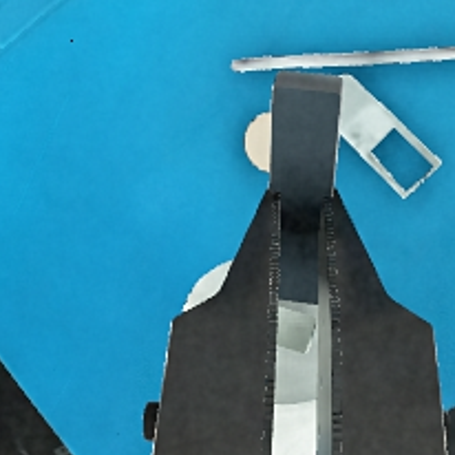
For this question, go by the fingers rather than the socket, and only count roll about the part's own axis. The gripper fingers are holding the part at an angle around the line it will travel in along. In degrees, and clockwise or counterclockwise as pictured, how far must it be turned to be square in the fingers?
8 degrees, counterclockwise

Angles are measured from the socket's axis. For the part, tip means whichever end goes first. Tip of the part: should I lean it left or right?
Left.

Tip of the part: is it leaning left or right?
Right.

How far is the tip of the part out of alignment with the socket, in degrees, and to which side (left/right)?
7 degrees, right

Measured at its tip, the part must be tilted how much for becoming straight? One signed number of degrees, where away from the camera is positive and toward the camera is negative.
-3°

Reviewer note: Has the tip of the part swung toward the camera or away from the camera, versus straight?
The tip has swung 3° away from the camera.

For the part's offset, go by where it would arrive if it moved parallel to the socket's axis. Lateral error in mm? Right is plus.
1.9 mm

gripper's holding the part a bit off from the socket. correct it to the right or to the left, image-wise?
to the left

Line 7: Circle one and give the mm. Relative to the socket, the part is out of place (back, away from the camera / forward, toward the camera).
Back, away from the camera, 3.6 mm

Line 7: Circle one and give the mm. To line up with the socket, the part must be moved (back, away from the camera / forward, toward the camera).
Forward, toward the camera, 3.6 mm
